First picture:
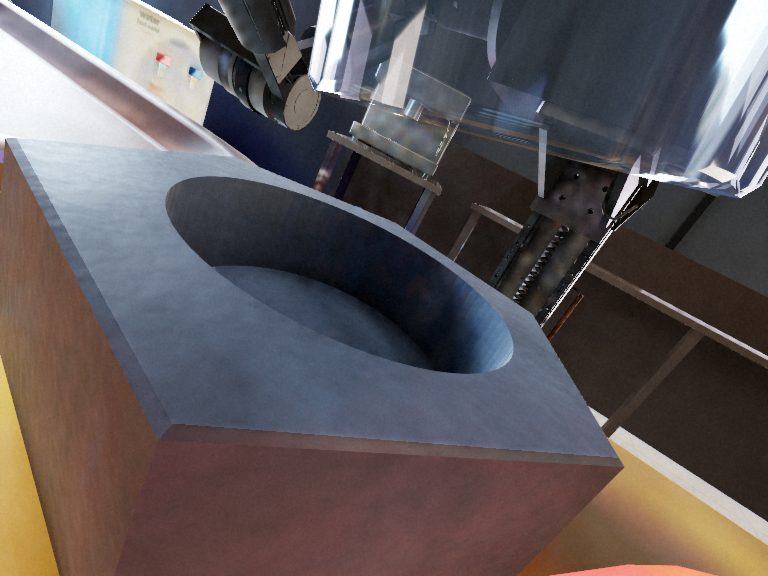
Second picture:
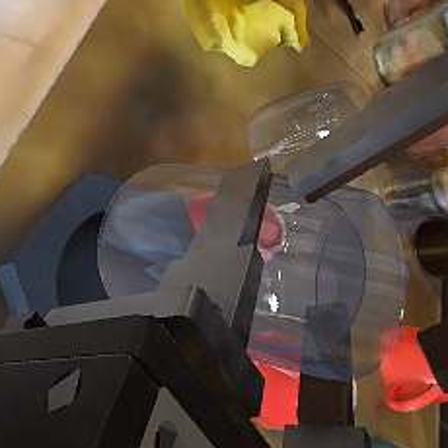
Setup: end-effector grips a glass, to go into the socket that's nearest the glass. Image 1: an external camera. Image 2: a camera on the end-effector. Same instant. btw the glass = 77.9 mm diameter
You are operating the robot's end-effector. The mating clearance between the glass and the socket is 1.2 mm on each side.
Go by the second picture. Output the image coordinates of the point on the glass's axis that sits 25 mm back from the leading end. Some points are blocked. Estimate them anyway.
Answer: (199, 249)

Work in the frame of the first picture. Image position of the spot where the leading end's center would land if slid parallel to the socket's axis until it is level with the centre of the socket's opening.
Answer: (420, 288)

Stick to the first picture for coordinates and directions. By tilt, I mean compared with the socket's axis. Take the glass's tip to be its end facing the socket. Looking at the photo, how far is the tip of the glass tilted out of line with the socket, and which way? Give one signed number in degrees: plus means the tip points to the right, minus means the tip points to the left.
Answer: 12.0°

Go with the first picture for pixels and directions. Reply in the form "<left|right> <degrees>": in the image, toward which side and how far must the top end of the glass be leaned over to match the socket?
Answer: right 12.0

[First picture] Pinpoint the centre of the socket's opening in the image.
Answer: (359, 255)

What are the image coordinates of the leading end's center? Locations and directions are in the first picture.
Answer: (503, 140)

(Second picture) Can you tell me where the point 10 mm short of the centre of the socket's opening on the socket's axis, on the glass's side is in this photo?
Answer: (137, 277)

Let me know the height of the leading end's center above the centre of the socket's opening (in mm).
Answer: 36

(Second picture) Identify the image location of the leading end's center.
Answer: (167, 242)

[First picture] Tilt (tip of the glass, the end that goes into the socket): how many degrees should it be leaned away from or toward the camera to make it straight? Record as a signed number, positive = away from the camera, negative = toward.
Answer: -5.3°

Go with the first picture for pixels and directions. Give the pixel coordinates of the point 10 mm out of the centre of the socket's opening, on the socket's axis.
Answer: (377, 217)

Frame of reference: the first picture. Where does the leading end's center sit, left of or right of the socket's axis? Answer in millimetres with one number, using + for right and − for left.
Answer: +16

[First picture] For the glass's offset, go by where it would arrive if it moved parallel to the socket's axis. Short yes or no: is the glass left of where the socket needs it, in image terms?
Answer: No

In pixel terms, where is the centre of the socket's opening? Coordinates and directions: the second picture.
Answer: (128, 278)

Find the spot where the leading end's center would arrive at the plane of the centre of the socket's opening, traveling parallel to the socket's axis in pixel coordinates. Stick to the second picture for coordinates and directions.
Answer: (133, 249)

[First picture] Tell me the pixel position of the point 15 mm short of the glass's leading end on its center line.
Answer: (533, 54)

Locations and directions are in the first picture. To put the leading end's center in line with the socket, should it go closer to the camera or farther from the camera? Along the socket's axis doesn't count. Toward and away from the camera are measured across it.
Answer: farther

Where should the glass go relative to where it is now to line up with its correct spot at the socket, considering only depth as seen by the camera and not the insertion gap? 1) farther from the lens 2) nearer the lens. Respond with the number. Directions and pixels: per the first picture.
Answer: 1

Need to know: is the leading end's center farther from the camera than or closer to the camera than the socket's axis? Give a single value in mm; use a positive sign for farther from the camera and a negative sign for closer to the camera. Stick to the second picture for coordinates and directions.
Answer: +5

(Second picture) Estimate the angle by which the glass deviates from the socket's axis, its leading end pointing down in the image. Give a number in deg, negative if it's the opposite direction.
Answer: -12.9

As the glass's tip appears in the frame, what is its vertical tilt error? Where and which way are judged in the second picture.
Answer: Tip tilted up

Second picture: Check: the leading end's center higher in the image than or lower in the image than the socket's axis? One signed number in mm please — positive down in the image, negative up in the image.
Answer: -15
